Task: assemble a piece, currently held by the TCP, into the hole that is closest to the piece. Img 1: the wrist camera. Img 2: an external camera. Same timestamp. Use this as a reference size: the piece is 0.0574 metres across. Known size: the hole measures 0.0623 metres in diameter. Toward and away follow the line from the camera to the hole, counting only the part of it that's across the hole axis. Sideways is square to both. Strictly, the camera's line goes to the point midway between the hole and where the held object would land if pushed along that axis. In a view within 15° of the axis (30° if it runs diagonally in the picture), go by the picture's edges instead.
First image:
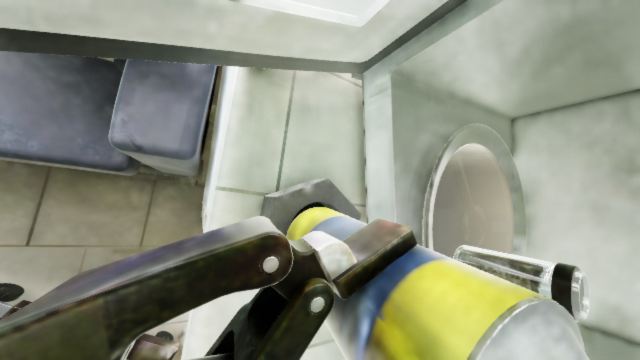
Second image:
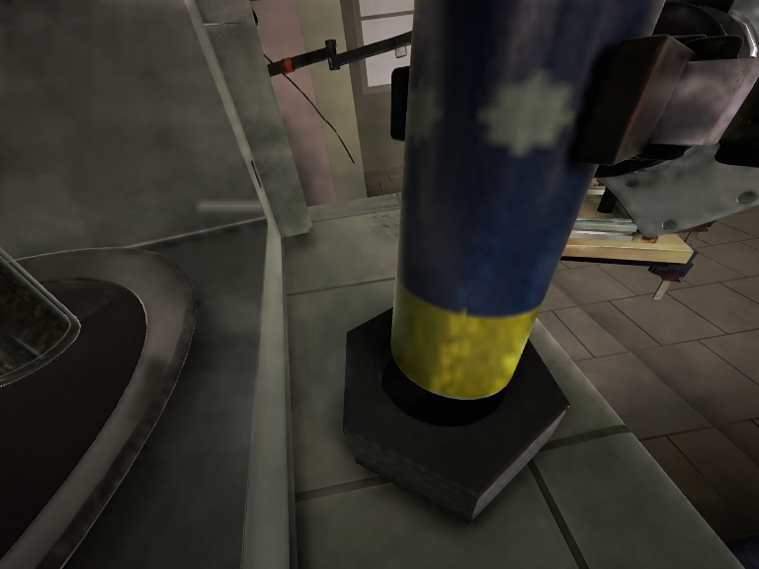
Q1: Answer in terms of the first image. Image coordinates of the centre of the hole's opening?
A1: (319, 235)
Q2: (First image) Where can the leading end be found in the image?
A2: (317, 239)
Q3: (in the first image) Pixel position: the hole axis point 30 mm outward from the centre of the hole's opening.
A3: (338, 242)
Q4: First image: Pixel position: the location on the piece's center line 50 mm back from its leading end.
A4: (343, 262)
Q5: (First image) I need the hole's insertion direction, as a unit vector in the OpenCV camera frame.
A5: [-0.51, 0.05, 0.86]
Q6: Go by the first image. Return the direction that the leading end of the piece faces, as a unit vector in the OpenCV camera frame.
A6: [-0.36, -0.03, 0.93]
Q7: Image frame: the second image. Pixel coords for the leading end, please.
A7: (449, 349)
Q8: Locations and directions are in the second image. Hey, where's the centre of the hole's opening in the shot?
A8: (440, 361)
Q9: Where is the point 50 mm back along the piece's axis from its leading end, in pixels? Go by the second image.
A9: (470, 255)
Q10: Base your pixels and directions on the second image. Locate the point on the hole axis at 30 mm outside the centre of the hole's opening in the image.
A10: (442, 318)
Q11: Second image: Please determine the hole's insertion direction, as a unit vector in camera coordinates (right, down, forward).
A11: [0.11, 0.78, 0.62]
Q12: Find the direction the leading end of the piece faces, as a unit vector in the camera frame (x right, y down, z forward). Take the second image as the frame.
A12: [-0.03, 0.86, 0.52]
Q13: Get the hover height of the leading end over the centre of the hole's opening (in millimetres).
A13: 6.0 mm
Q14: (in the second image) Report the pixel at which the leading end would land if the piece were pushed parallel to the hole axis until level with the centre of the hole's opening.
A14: (449, 356)
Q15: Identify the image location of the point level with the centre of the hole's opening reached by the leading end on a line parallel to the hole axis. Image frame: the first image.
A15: (314, 237)
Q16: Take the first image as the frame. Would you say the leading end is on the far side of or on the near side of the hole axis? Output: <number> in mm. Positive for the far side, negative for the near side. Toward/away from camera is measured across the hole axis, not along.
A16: -4.4
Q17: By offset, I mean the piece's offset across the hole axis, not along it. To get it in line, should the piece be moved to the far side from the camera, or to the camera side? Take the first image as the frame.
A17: To the far side from the camera, 4.4 mm.
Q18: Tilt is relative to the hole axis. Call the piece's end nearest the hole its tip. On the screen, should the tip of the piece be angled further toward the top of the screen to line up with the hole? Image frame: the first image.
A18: No
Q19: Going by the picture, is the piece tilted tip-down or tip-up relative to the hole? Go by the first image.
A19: tip-up
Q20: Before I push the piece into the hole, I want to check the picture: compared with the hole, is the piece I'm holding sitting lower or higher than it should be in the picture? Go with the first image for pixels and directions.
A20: lower
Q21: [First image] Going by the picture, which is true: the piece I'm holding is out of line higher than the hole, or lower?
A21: lower
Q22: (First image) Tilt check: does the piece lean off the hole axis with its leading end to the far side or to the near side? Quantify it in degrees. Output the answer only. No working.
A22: far side, 7°
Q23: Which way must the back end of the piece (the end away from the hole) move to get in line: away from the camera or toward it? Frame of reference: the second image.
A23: Toward it
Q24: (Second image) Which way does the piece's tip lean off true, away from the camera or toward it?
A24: Toward
